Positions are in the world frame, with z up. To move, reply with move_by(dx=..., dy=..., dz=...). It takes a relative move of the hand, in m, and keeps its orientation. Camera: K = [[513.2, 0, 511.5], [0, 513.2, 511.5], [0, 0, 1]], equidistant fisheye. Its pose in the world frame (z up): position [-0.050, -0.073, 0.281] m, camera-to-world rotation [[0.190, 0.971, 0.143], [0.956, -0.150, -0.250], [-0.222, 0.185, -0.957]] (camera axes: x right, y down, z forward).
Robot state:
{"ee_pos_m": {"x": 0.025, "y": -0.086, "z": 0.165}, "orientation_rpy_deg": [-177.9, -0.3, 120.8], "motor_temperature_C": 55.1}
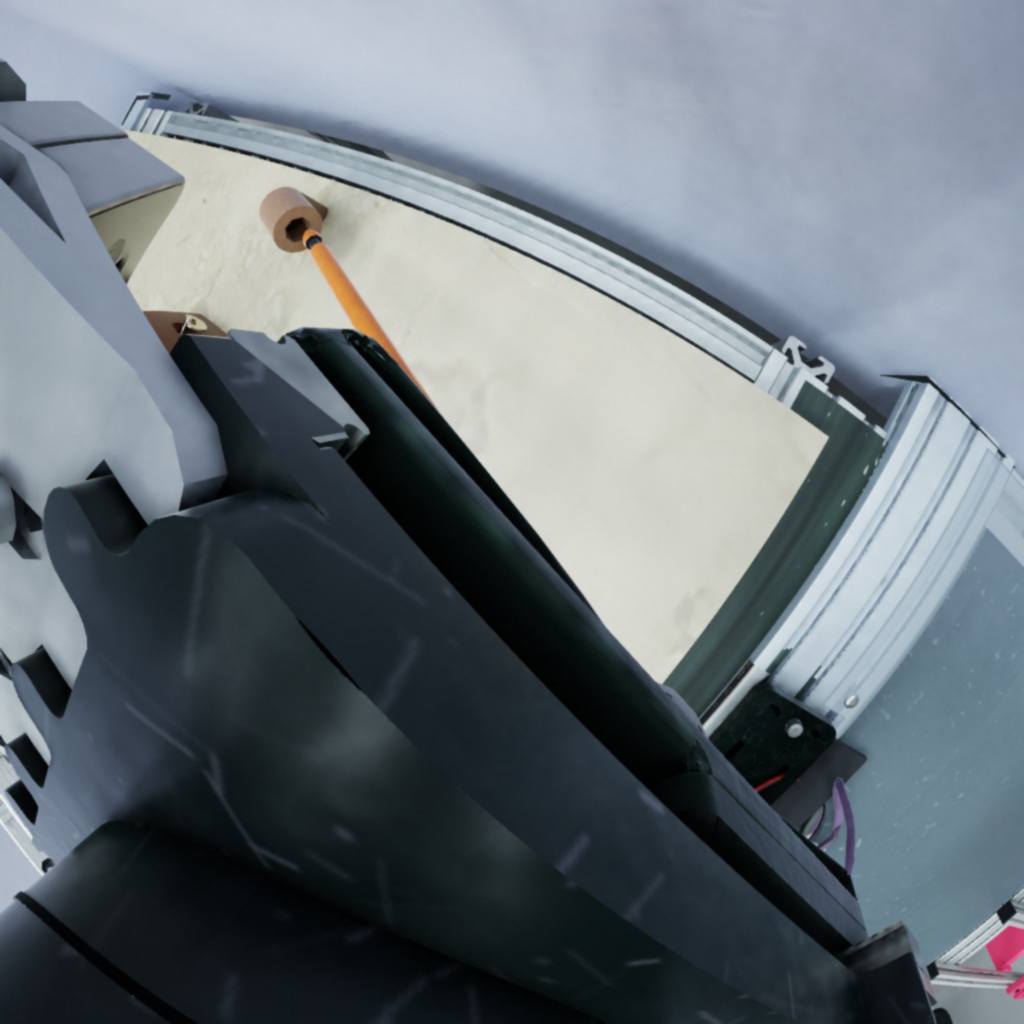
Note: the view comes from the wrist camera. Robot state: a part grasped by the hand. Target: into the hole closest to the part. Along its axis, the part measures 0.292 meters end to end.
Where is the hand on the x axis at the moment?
0.025 m
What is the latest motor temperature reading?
55.1 C
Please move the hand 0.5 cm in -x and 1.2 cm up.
move_by(dx=-0.005, dy=0.000, dz=0.012)
